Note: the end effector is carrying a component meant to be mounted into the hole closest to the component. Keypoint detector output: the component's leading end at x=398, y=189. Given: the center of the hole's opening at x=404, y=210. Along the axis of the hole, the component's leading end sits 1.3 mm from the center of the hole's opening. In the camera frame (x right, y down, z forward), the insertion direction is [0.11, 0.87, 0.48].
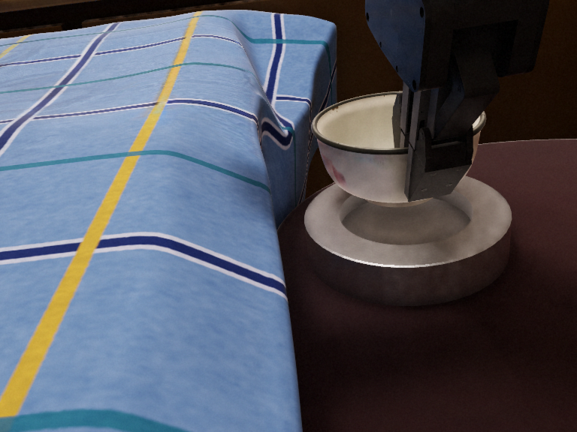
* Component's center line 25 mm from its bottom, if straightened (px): x=397, y=155
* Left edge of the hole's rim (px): x=339, y=212

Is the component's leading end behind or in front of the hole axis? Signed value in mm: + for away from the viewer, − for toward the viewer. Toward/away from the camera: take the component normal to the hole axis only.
26.7

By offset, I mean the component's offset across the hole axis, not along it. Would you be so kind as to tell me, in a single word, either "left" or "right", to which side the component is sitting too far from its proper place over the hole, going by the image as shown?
left

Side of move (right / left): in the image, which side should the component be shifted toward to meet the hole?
Right
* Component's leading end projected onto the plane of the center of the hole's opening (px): x=398, y=191
